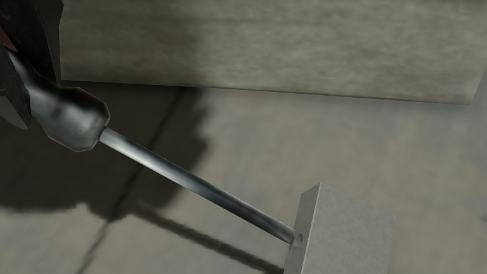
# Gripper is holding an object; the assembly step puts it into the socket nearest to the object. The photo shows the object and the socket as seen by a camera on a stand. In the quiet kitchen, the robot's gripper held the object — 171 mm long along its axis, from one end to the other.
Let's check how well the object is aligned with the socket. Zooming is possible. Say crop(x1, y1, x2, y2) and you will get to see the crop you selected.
crop(220, 154, 340, 274)
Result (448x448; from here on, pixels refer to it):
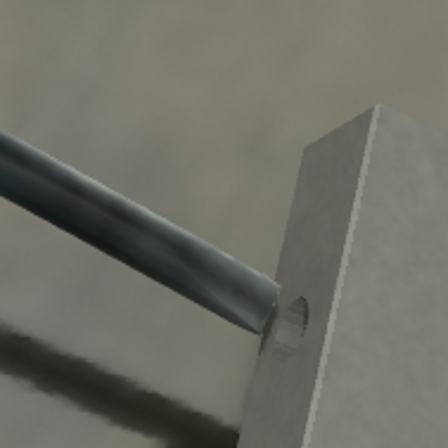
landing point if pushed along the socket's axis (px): (302, 324)
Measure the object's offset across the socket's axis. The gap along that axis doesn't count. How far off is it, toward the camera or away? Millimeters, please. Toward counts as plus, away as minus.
+2.0 mm
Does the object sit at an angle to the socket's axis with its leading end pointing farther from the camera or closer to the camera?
closer
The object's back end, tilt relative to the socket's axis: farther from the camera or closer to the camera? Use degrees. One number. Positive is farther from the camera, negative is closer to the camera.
+13
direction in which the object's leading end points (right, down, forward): [0.87, 0.50, 0.05]
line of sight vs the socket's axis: 67 degrees
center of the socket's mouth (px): (291, 330)
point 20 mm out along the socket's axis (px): (113, 256)
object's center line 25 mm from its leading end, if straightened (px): (45, 217)
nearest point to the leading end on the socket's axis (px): (260, 317)
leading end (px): (271, 311)
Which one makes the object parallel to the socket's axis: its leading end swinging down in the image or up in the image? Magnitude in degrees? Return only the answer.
up, 7 degrees
